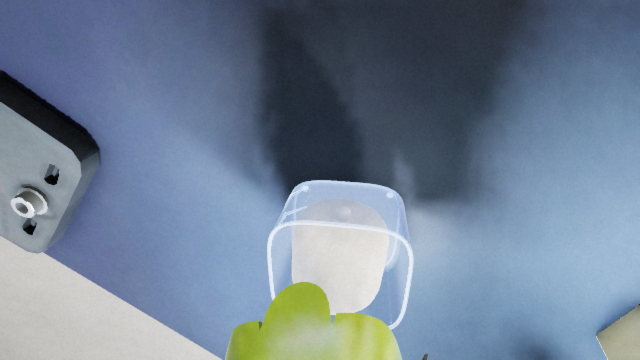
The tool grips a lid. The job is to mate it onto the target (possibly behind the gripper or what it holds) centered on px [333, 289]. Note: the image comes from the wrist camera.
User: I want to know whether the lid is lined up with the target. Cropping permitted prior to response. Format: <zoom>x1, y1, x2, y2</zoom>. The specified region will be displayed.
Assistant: <zoom>240, 180, 420, 360</zoom>
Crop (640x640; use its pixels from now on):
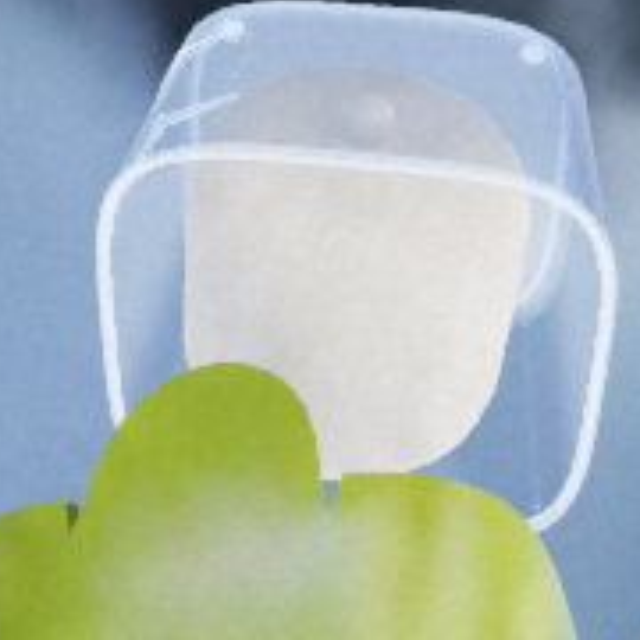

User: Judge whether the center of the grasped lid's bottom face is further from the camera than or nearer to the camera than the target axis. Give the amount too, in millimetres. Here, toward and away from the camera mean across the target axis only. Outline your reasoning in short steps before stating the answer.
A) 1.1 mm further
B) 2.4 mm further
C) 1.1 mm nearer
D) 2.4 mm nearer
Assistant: Leading end at [302, 533], target at [331, 389]
Gap along the axis ≈ 13.6 mm
Pushed straight on, it lands at [323, 407]
Its miss has a component of 19.4 px further from the camera
Scale that way ≈ 7.93 px/mm
Offset = 19.4 / 7.93 = 2.4 mm
Final answer: B

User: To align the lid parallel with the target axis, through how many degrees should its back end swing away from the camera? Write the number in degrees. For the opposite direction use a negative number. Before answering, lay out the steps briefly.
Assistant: If it were straight, the lid would be seen about 52° from end-on
It's seen about 60° from end-on
Its back end leans 60 - 52 = 8° further from the camera, so its leading end points nearer to the camera
Final answer: -8

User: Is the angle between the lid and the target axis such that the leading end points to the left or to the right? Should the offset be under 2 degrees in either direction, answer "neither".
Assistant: left

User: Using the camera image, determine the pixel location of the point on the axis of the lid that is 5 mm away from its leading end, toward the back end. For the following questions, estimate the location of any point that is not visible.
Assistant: [298, 593]

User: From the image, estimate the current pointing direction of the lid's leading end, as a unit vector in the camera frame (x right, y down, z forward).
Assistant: [0.08, -0.61, 0.79]

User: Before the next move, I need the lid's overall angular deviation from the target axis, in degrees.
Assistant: 9 degrees
